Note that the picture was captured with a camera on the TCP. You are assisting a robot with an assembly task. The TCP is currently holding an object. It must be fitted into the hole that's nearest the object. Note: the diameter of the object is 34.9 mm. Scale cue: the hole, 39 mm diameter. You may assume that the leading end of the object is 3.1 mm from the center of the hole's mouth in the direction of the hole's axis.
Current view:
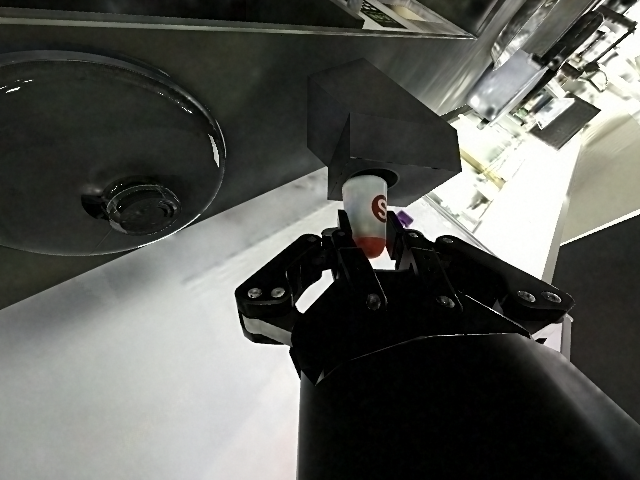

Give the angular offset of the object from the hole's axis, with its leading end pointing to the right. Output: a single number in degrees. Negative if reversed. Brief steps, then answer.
Leading end at (364, 184)
50 mm back along its center line: (365, 245)
If it were straight, that would be at (365, 245)
The difference has a component of 0.8 px to the right
At about 1.37 px/mm, that's 0.8 / 1.37 = 0.6 mm
Its rear end leans asin(0.6 / 50) = 1° that way, so its leading end points to the left
So: -1
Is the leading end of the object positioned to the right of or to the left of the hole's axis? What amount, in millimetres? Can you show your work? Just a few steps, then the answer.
Leading end at (364, 184), hole at (372, 181)
Gap along the axis ≈ 3.1 mm
Pushed straight in, it lands at (364, 180)
Its miss has a component of 8.1 px to the left
Scale that way ≈ 1.28 px/mm
Offset = 8.1 / 1.28 = 6.3 mm
So: Left, 6.3 mm
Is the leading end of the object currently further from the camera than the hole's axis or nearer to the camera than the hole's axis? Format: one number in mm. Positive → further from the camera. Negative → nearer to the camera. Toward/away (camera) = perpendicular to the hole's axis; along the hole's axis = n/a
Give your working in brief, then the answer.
Leading end at (364, 184), hole at (372, 181)
Gap along the axis ≈ 3.1 mm
Pushed straight in, it lands at (364, 180)
Its miss has a component of 1.7 px nearer to the camera
Scale that way ≈ 0.59 px/mm
Offset = 1.7 / 0.59 = 2.9 mm
So: -2.9
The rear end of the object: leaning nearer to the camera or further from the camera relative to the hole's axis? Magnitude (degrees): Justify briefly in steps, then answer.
If it were straight, the object would be seen about 63° from end-on
It's seen about 64° from end-on
Its rear end leans 64 - 63 = 1° further from the camera, so its leading end points nearer to the camera
So: Further, 1°
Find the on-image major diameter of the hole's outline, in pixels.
50 px
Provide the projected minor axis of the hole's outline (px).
23 px
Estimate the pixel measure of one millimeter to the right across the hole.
1.3
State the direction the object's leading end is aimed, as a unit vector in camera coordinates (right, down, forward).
[0.01, -0.98, 0.20]
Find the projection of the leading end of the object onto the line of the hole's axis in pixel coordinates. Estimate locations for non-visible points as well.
(372, 185)
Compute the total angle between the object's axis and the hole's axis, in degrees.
1°
